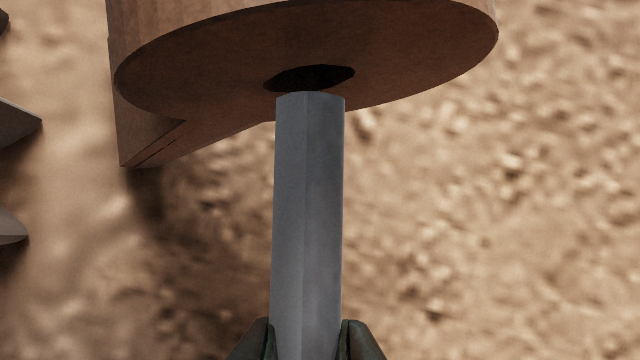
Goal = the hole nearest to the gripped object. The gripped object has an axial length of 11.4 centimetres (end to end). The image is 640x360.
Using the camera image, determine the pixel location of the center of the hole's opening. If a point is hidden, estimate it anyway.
(308, 79)
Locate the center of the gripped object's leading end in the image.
(310, 100)
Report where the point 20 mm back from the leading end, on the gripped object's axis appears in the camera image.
(307, 211)
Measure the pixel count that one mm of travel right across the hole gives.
5.7
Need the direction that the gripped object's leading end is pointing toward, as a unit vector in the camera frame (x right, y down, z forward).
[0.02, -0.99, 0.11]
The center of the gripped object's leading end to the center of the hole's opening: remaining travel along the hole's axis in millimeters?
3 mm
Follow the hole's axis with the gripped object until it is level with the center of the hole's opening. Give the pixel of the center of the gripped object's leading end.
(308, 85)
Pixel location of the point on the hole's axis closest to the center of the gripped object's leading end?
(311, 95)
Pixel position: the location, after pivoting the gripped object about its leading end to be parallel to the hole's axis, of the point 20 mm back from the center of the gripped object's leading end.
(325, 210)
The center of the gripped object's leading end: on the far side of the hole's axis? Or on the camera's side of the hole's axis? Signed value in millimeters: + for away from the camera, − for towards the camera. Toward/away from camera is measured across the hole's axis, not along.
3
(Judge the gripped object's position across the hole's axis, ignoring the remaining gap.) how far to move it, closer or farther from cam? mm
closer, 3 mm
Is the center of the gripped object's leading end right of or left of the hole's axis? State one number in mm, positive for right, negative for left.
0
